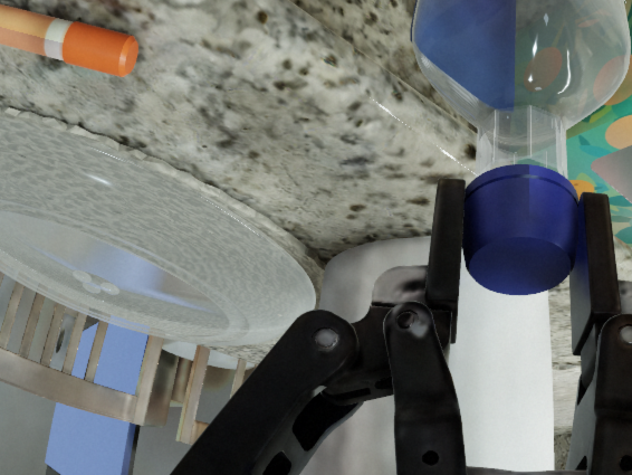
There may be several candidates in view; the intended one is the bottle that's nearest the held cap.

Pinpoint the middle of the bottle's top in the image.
[521, 181]
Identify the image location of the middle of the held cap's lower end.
[519, 203]
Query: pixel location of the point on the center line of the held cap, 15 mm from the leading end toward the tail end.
[520, 247]
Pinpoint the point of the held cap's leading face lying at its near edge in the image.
[519, 160]
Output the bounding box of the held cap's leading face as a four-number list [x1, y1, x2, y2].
[461, 161, 578, 239]
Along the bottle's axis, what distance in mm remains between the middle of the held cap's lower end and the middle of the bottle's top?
6.9 mm
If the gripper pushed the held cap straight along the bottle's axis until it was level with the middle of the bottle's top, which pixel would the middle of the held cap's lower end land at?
[519, 181]
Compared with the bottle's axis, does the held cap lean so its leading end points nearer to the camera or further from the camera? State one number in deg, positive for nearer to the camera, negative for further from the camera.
-12
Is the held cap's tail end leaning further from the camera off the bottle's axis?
No
